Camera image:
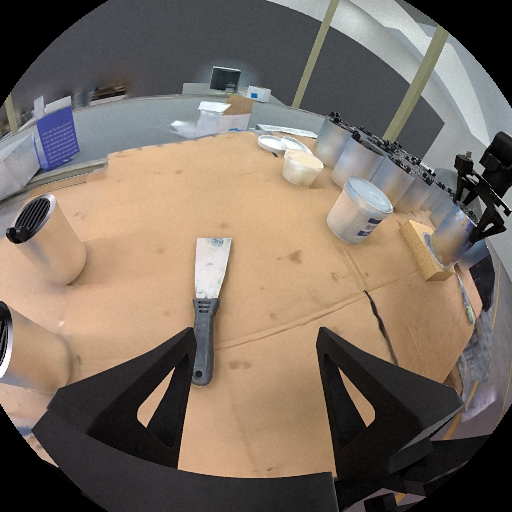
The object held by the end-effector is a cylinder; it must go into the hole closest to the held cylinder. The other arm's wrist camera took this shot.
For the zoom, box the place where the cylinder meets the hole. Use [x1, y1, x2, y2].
[390, 210, 510, 330]
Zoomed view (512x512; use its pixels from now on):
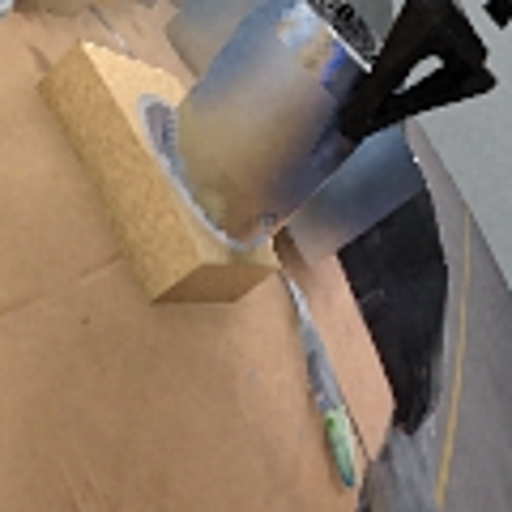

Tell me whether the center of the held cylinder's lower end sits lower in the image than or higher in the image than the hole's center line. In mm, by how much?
Can't tell exactly from this view: probably between 9.0 mm lower and 19.0 mm lower. I'd look again from closer, or from another side.

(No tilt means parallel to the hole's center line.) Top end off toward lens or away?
toward

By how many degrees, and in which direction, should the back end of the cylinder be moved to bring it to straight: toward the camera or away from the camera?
7°, away from the camera

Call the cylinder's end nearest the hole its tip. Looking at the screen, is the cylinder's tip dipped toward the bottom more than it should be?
Yes

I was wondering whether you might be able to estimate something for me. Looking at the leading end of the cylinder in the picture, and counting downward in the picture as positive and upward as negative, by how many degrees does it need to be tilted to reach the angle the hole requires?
-5°

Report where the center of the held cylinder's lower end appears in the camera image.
[218, 178]

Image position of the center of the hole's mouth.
[197, 168]

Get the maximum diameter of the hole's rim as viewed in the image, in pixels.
161

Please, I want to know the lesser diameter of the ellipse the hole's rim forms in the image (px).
46

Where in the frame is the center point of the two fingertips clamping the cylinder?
[310, 69]

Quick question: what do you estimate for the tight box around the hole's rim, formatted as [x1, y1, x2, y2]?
[146, 103, 244, 239]

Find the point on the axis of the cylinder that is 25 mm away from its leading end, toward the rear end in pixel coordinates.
[247, 146]

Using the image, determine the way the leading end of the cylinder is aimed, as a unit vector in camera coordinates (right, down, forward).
[-0.09, 0.62, 0.78]

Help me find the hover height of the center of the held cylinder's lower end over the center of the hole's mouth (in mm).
7.2

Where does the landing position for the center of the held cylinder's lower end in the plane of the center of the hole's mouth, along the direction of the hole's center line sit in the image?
[208, 187]

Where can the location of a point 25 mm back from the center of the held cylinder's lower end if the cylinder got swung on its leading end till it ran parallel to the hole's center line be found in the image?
[251, 148]
